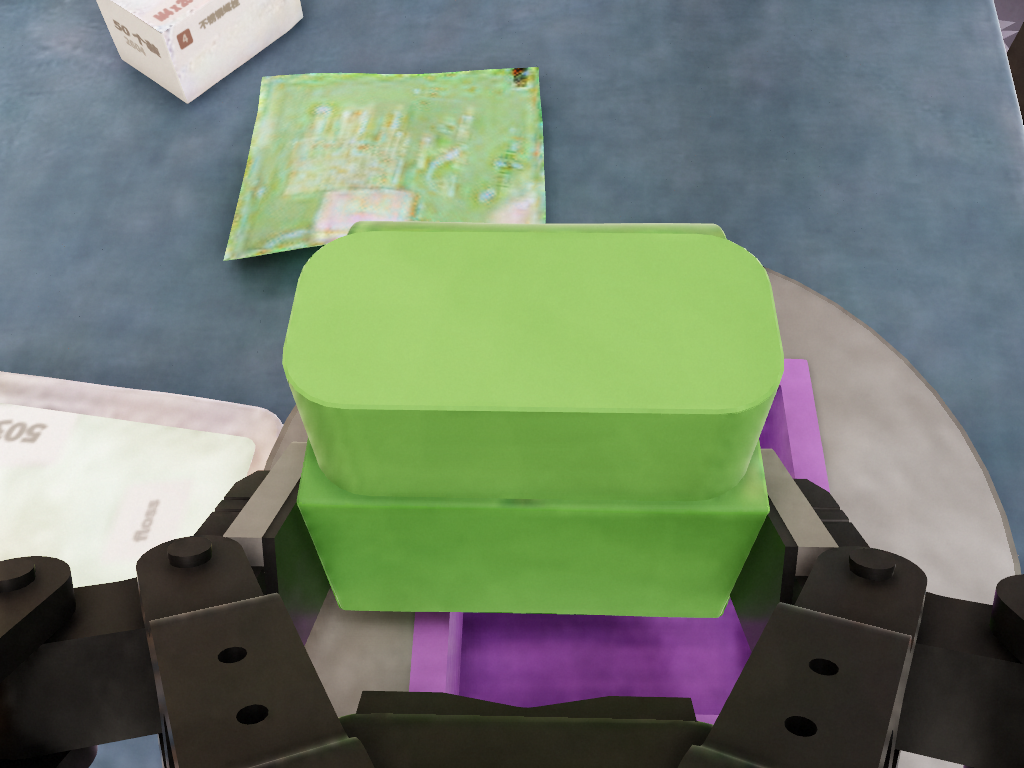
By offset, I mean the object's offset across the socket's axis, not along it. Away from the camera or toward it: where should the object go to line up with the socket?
Toward it
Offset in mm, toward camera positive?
-7.8 mm
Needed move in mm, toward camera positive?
7.8 mm
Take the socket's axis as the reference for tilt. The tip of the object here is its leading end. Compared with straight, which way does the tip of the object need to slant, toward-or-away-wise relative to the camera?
Away from the camera
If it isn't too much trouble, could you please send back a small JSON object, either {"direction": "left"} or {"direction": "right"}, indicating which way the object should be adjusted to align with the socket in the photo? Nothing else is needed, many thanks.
{"direction": "right"}
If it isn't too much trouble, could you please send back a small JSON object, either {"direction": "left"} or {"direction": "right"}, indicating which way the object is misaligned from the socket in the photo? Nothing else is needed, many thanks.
{"direction": "left"}
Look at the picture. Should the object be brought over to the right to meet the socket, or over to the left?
right
